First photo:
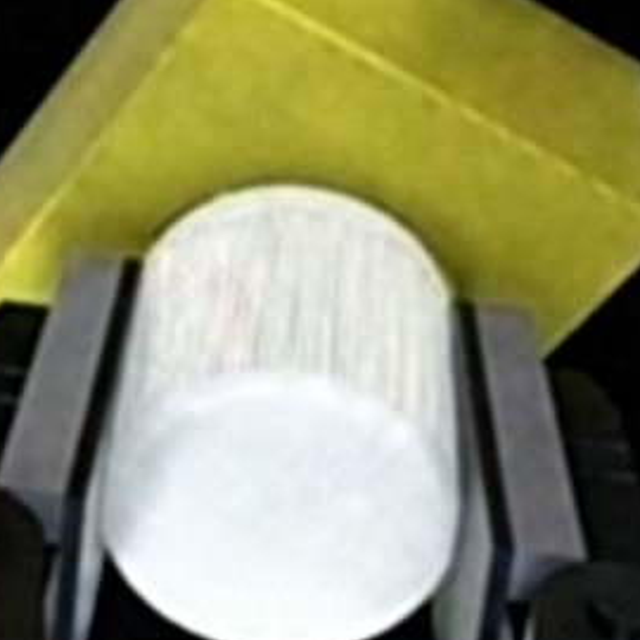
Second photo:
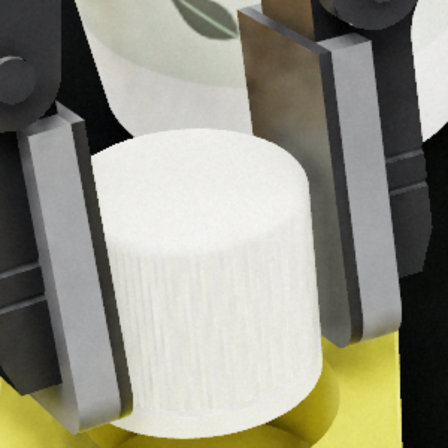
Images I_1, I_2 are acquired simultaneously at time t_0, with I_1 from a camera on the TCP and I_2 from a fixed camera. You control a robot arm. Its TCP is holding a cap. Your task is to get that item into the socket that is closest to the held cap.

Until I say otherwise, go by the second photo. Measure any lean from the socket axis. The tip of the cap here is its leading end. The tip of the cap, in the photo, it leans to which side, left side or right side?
right
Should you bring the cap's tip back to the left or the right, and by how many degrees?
The left, 3.0°
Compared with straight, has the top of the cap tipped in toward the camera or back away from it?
It has tipped 4.7 degrees back away from the camera.
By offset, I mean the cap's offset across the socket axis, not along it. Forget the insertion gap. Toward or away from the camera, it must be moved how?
Toward the camera
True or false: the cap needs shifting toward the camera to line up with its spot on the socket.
True
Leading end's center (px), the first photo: [290, 317]
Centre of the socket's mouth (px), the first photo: [291, 314]
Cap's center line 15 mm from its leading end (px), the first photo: [283, 433]
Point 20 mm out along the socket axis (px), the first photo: [281, 486]
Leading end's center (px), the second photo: [199, 370]
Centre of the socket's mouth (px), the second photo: [208, 396]
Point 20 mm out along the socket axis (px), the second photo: [204, 257]
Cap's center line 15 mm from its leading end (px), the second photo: [189, 261]
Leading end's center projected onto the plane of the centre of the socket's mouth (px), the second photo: [200, 387]
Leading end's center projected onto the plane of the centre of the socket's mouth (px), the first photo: [291, 298]
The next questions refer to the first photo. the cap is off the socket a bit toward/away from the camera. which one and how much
toward, 2 mm
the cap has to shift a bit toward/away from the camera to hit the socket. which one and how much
away, 2 mm
